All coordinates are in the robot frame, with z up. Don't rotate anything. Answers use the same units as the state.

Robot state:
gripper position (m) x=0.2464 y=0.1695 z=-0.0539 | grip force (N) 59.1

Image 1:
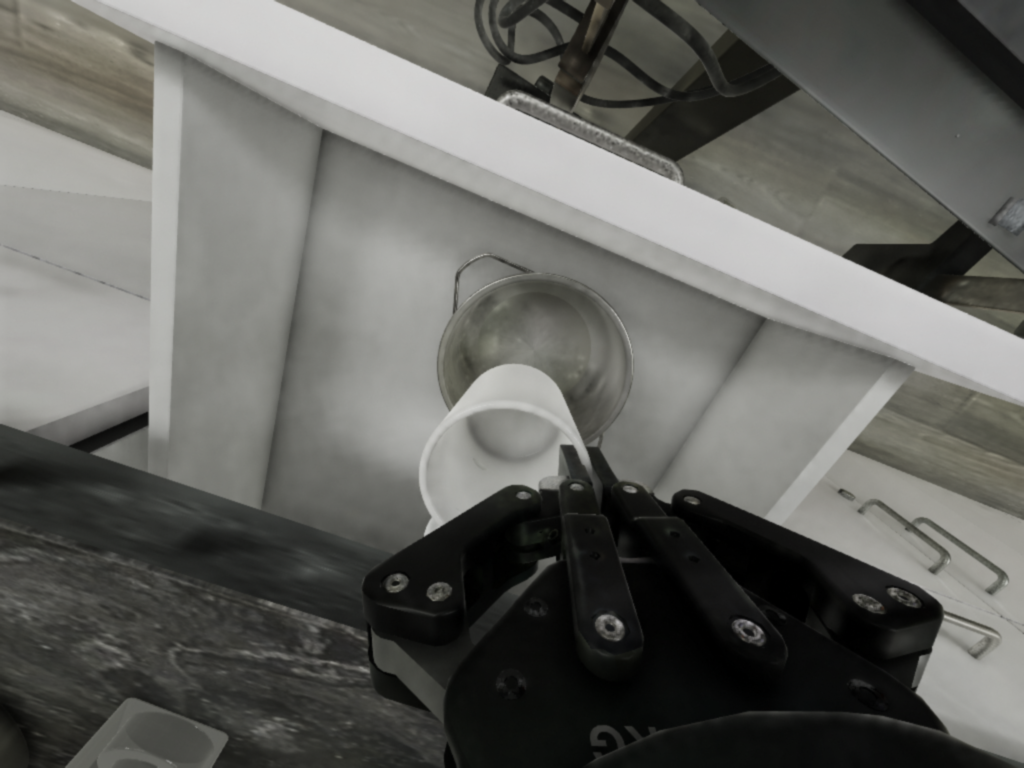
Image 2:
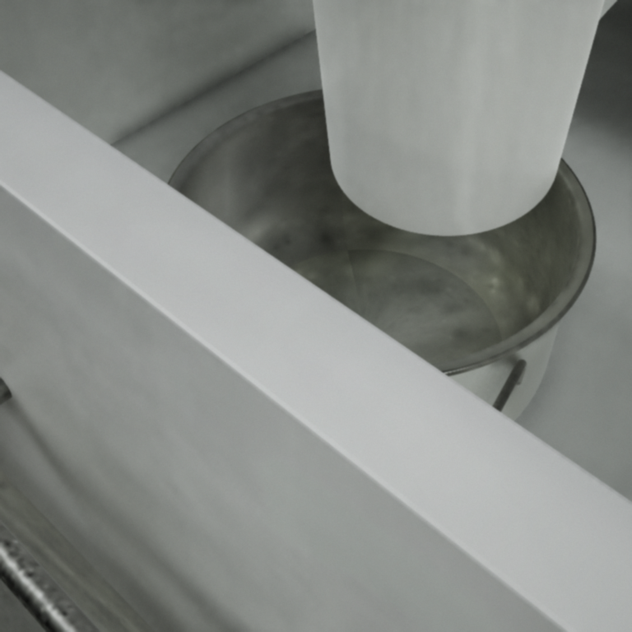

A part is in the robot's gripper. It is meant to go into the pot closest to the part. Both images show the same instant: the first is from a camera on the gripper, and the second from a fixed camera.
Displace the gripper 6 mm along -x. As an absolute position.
x=0.2404 y=0.1695 z=-0.0539
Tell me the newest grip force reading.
59.1 N
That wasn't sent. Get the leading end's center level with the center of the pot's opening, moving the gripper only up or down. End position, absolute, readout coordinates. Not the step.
x=0.2464 y=0.1695 z=-0.0590
